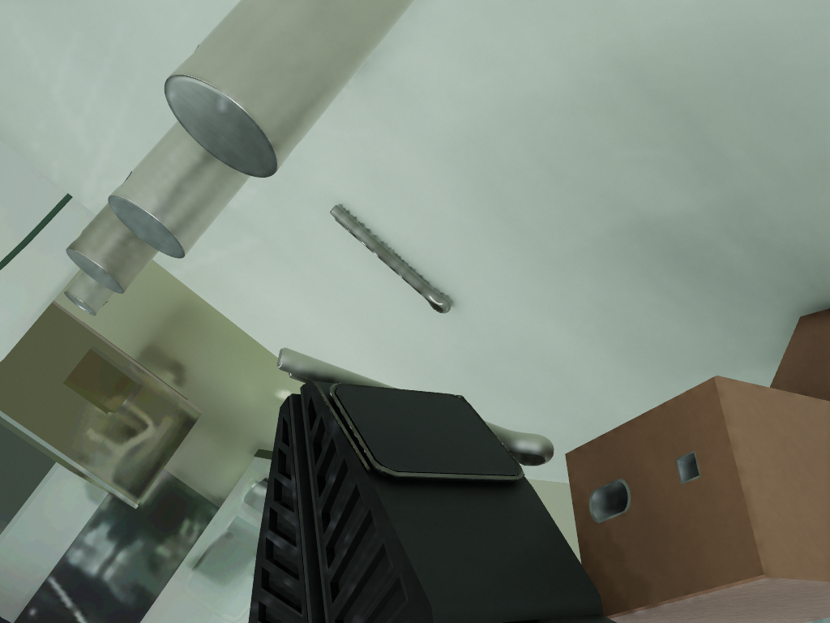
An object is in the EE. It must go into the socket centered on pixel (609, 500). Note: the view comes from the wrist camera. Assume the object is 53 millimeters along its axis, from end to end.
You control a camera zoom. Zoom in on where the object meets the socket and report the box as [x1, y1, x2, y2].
[470, 340, 650, 520]
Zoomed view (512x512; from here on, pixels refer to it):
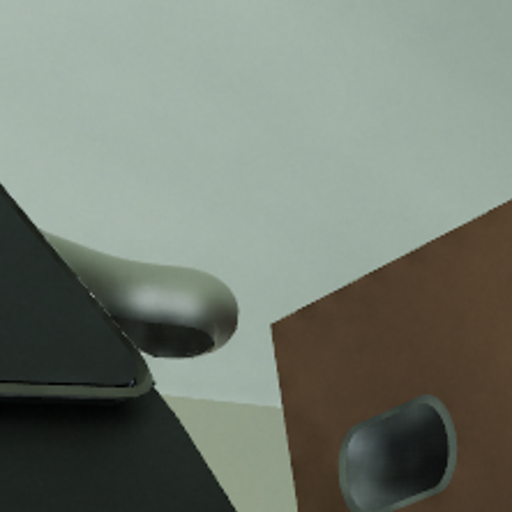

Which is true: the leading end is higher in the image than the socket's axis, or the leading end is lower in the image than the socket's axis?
higher

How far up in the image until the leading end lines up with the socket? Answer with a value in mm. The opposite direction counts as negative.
-6

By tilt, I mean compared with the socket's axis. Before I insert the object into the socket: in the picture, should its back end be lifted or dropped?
Dropped

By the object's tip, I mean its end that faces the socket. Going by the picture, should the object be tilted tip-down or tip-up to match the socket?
tip-up

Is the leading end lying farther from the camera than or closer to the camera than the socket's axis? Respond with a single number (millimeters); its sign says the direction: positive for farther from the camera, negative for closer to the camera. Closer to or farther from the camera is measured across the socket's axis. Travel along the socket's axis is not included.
10

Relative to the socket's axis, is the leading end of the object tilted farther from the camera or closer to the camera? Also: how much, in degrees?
closer, 1°

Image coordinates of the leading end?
(224,330)

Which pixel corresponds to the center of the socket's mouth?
(395,457)

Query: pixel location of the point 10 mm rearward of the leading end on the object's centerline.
(96,285)

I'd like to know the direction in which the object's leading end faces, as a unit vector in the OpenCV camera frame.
[0.85, 0.35, 0.40]

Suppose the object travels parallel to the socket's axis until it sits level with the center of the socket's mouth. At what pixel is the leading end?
(295,341)

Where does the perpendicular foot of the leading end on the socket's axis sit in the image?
(321,448)
